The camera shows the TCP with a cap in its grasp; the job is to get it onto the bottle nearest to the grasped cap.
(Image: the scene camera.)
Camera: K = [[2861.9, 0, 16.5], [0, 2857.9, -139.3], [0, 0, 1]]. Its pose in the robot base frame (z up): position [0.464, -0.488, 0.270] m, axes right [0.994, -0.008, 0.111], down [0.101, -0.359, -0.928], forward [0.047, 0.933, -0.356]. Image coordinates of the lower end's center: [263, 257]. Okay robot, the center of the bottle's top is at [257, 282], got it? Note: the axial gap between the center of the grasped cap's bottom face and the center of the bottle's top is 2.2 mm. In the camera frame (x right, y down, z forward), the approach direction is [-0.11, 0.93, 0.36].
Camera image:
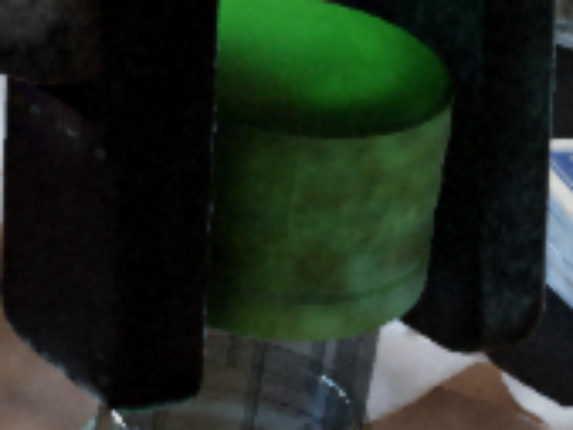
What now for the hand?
It's lined up and straight, so push it straight on.

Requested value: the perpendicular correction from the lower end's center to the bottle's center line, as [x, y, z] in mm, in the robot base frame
[-0.2, -0.1, 0.0]

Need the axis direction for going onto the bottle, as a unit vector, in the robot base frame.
[0.00, 0.00, -1.00]

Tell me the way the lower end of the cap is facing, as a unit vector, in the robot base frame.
[0.01, 0.01, -1.00]

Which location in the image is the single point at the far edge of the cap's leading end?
[275, 185]

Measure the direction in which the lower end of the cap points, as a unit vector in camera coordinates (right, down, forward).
[-0.10, 0.93, 0.36]

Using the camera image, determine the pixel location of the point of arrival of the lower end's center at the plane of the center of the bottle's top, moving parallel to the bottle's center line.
[259, 282]

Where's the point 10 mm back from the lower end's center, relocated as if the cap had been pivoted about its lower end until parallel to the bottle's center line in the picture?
[281, 146]
